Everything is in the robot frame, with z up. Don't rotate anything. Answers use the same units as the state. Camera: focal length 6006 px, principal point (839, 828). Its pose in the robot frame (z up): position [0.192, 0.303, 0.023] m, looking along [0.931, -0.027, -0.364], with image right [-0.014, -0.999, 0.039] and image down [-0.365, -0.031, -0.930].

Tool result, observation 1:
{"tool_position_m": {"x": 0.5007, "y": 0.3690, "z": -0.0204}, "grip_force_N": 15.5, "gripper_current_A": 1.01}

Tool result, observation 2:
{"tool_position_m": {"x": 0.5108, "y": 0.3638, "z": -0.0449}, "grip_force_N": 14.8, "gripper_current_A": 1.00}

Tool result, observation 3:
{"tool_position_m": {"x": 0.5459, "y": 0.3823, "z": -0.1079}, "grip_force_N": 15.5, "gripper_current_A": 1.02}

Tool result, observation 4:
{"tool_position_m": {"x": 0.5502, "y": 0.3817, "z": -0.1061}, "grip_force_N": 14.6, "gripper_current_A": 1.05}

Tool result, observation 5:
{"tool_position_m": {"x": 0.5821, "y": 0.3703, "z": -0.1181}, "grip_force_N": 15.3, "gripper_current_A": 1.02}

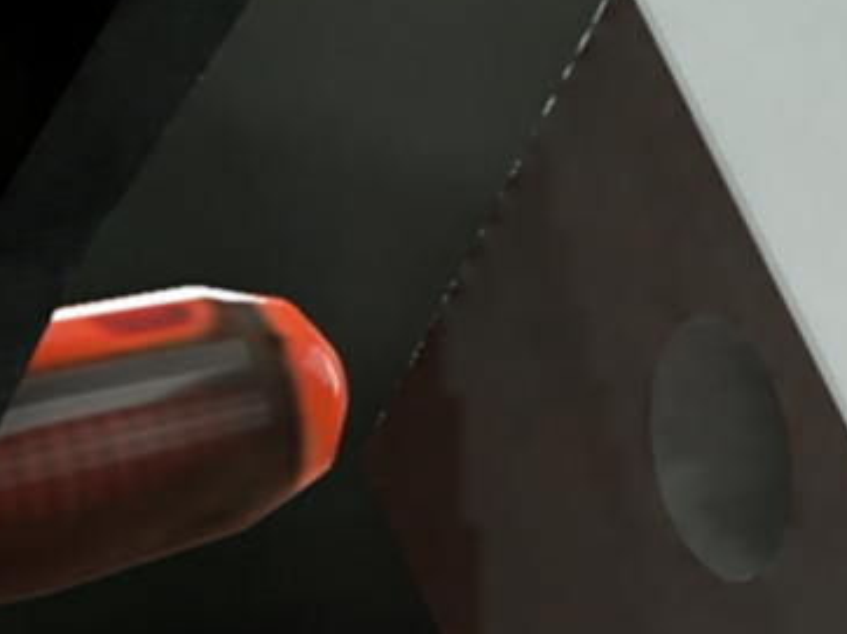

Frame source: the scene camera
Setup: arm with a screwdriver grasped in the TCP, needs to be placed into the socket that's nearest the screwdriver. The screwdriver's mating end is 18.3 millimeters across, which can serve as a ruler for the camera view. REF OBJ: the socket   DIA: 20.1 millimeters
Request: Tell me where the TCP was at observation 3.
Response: {"x": 0.5459, "y": 0.3823, "z": -0.1079}

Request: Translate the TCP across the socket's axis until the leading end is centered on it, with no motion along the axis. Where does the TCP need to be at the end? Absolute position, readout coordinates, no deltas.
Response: {"x": 0.5818, "y": 0.3701, "z": -0.1279}
